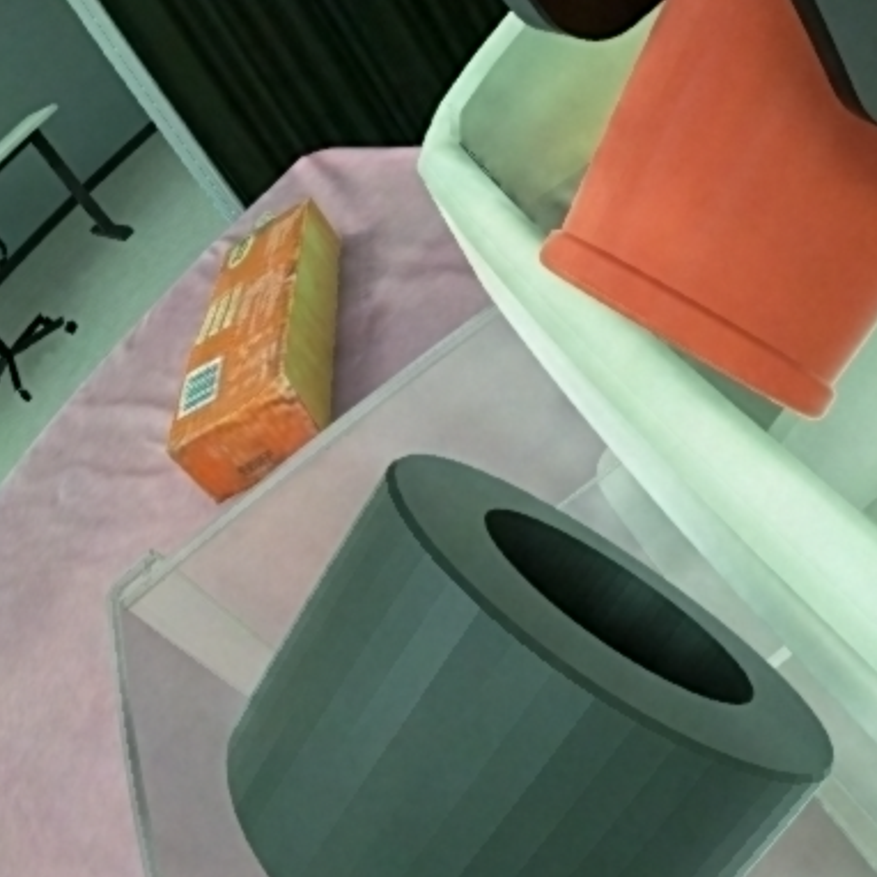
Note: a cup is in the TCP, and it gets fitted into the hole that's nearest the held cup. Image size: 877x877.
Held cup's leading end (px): (677, 341)
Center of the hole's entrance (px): (622, 602)
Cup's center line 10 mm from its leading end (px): (753, 208)
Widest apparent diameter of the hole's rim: 324 px
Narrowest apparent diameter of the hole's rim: 73 px
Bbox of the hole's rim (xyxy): [484, 508, 753, 704]
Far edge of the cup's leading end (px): (686, 342)
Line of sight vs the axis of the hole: 77°
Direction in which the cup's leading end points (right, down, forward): [-0.49, 0.86, 0.13]
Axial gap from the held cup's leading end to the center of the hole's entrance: 20 mm
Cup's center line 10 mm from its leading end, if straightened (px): (762, 217)
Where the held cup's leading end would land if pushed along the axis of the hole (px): (510, 586)
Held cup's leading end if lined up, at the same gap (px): (755, 410)

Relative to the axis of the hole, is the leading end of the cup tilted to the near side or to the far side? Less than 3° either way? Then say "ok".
Far side

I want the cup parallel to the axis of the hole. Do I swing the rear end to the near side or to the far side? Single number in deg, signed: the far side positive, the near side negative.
6

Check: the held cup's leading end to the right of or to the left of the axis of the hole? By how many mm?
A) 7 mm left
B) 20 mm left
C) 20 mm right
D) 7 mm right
A

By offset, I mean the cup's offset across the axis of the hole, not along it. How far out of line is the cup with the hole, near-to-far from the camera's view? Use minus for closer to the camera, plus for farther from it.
-15 mm

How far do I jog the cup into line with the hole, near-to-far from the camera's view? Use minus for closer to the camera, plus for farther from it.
+15 mm

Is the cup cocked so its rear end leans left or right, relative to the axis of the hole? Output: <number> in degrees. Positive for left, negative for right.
4

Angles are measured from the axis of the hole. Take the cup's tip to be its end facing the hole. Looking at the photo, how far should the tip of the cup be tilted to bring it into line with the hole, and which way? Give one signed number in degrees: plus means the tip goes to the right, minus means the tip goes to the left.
-4°
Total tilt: 7°
